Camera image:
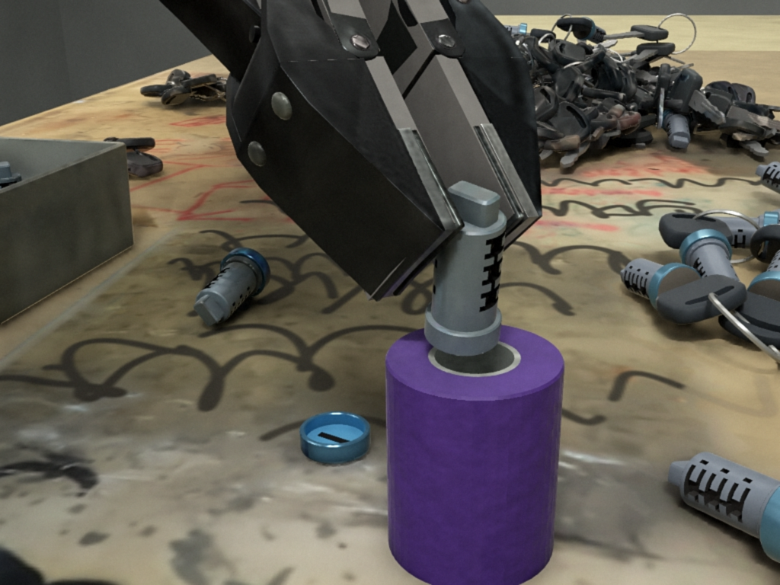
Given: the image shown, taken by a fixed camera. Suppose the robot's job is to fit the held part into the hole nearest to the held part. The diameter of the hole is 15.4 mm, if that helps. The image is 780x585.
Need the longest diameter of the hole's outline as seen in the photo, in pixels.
80 px
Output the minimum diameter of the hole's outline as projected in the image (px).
34 px
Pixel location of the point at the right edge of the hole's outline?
(514,357)
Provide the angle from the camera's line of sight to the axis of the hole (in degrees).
65 deg
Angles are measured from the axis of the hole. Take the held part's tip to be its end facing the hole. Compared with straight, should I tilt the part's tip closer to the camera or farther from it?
Closer to the camera.
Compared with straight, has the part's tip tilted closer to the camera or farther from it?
Farther from the camera.
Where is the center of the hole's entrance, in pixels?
(474,356)
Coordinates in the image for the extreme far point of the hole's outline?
(474,339)
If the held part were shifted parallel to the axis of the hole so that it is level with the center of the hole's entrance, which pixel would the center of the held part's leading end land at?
(461,353)
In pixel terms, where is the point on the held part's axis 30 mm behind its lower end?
(473,196)
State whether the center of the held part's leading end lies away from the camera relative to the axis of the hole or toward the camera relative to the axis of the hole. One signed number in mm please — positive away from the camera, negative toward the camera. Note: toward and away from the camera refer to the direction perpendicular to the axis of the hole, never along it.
1.3
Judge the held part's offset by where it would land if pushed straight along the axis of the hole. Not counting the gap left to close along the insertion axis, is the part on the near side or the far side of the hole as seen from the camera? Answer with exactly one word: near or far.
far
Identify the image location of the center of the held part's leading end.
(461,334)
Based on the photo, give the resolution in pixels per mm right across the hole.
5.2
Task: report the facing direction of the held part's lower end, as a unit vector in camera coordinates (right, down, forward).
[-0.03, 0.83, 0.55]
